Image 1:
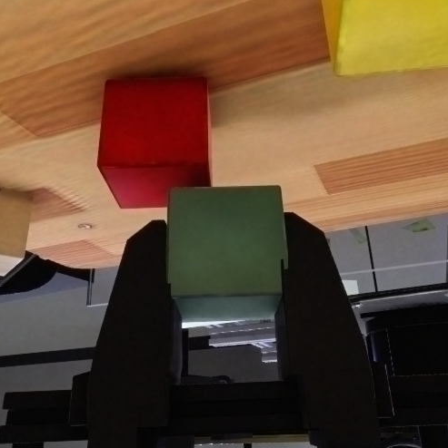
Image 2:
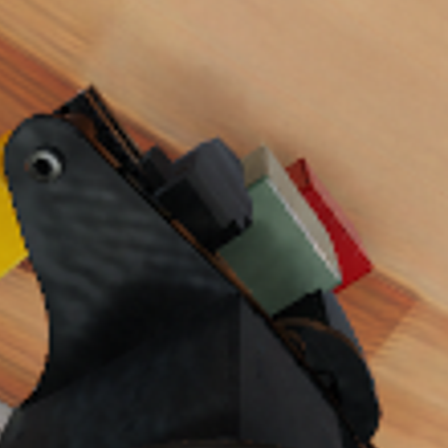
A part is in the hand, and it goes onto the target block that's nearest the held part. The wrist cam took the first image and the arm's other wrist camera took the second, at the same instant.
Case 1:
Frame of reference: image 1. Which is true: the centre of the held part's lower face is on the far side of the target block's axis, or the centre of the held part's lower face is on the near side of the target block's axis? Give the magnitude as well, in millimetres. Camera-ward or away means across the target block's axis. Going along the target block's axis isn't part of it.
Near side, 4 mm

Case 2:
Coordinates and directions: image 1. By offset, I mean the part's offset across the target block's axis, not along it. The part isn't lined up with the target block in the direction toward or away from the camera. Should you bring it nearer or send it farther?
Farther

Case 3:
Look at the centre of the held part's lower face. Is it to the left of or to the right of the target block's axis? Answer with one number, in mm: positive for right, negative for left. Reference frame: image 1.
18

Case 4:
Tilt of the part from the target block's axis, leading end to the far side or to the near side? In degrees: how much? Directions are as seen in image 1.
Far side, 1 deg

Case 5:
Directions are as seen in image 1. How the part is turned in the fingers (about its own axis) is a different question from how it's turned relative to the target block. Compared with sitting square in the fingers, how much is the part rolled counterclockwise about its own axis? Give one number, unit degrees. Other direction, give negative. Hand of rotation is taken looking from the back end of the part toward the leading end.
-1
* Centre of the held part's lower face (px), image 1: [224, 208]
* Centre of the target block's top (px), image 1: [159, 189]
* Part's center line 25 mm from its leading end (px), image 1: [227, 297]
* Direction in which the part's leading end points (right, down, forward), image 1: [-0.04, -0.89, 0.45]
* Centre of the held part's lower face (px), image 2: [248, 222]
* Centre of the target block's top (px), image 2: [297, 260]
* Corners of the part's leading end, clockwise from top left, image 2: [164, 206], [264, 142], [330, 236], [232, 296]
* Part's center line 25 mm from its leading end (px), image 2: [248, 261]
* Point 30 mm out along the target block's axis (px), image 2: [307, 311]
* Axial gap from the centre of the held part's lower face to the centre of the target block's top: 8 mm
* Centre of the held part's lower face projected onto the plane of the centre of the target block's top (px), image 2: [247, 211]
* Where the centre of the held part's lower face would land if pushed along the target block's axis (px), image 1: [223, 183]

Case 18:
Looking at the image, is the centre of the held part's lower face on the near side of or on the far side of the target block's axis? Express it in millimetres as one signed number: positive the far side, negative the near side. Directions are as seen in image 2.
-15

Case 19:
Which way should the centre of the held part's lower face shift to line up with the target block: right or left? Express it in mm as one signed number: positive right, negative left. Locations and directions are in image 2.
11

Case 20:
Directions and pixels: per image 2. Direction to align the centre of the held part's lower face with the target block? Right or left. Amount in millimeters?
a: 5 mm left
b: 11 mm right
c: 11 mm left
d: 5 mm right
b
